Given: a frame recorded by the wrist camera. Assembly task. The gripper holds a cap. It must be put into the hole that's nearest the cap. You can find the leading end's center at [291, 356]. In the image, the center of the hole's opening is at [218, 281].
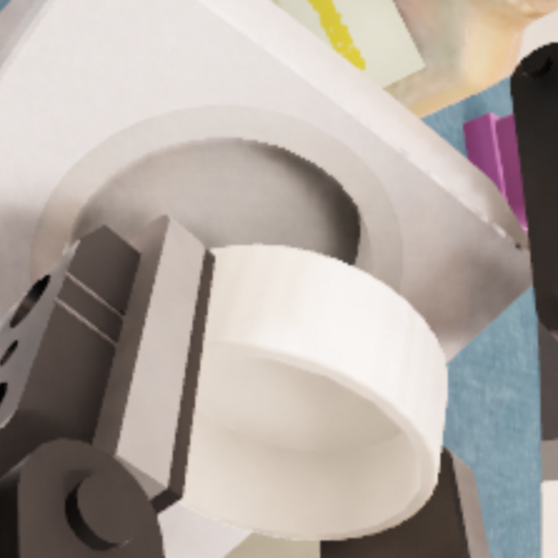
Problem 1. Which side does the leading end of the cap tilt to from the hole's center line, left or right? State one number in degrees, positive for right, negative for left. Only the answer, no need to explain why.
20
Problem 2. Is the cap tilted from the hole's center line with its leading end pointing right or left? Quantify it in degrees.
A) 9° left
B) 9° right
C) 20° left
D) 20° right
D
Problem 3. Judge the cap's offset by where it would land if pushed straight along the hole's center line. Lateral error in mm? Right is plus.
8 mm
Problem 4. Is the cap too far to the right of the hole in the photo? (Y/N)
Y
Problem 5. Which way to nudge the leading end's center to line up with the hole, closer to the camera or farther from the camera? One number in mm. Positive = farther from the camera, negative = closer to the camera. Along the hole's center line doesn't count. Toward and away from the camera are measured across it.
-2
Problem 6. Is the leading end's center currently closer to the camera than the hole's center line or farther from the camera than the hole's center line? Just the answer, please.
farther
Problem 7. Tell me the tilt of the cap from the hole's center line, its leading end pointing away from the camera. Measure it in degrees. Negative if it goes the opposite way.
-9
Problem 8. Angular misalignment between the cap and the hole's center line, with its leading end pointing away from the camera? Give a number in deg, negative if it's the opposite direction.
-9
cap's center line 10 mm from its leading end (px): [273, 419]
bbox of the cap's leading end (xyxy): [141, 238, 448, 447]
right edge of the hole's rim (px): [374, 258]
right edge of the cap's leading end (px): [450, 375]
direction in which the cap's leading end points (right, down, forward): [0.20, -0.74, 0.64]
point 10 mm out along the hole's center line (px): [223, 324]
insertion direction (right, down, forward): [-0.14, -0.62, 0.77]
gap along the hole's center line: 17 mm
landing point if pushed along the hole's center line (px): [276, 281]
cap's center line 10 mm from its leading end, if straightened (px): [301, 410]
